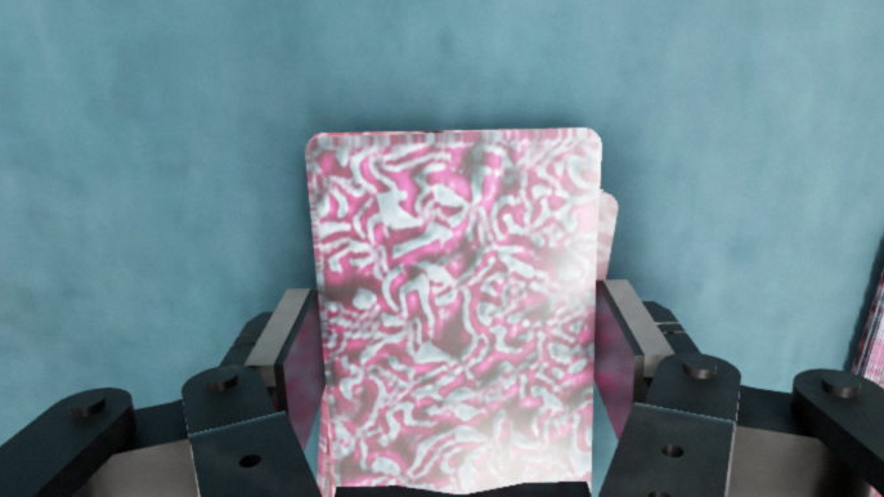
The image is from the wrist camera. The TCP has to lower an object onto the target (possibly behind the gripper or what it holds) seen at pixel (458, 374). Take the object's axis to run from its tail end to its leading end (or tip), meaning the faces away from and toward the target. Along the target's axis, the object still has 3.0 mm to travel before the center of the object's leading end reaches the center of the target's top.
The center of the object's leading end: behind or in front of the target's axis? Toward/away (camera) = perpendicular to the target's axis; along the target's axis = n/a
in front
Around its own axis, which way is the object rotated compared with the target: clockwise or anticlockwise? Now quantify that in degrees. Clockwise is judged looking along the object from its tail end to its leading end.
7 degrees anticlockwise
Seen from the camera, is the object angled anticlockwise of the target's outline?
Yes
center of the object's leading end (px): (456,338)
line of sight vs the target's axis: 29 degrees
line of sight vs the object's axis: 26 degrees
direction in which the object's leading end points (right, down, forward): [0.01, -0.28, 0.96]
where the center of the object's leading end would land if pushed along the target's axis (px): (456,332)
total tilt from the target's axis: 1 degree
